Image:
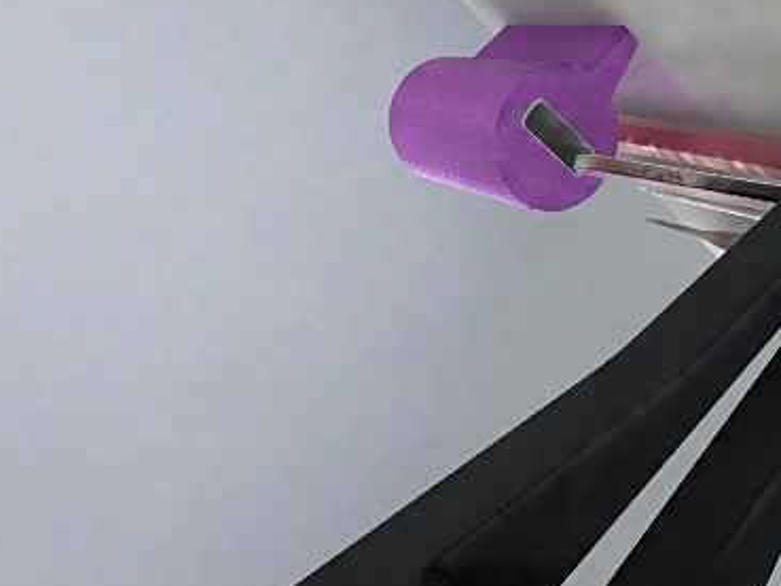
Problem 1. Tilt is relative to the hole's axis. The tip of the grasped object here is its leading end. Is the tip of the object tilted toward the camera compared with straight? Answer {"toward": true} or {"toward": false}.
{"toward": true}

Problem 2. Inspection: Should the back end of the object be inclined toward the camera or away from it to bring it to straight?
The back end should be inclined 7° toward the camera.

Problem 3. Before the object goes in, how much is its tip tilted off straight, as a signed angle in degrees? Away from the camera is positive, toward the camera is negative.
-7°

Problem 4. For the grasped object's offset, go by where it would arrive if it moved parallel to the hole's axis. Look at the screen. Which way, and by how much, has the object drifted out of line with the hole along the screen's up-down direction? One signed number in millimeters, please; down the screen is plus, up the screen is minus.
+3.6 mm

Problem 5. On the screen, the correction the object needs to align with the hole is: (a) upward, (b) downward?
(a) upward

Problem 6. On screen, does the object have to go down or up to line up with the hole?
Up

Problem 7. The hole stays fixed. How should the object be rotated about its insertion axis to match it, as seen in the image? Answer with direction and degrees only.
clockwise 22 degrees

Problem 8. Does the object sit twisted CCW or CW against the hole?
It sits twisted 22° CCW.

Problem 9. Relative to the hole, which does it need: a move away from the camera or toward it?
toward
